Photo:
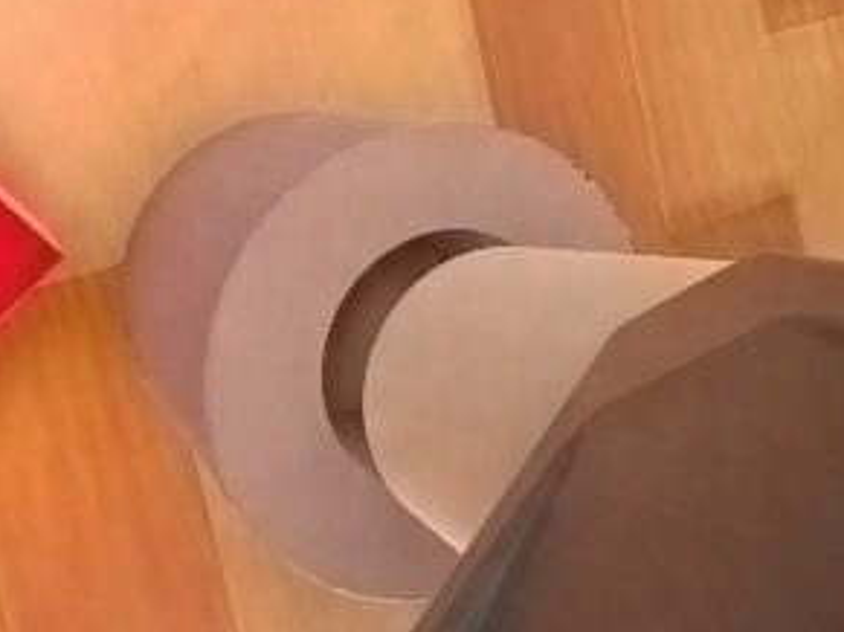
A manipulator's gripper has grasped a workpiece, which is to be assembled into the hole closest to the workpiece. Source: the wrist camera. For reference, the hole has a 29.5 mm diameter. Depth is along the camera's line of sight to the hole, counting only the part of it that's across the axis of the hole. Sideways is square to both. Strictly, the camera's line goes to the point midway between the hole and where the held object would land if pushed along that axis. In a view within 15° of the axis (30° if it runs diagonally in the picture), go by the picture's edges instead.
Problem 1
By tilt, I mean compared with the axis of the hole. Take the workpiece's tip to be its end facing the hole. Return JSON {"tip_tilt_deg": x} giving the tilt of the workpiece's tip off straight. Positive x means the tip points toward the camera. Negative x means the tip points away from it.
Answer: {"tip_tilt_deg": -7.1}

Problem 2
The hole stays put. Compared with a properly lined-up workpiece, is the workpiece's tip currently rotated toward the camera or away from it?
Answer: The tip is rotated 7.1° away from the camera.

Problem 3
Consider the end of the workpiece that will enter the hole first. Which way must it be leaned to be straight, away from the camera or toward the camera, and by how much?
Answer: Toward the camera, 7.1°

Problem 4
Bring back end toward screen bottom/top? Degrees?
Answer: Toward screen bottom, 2.4°
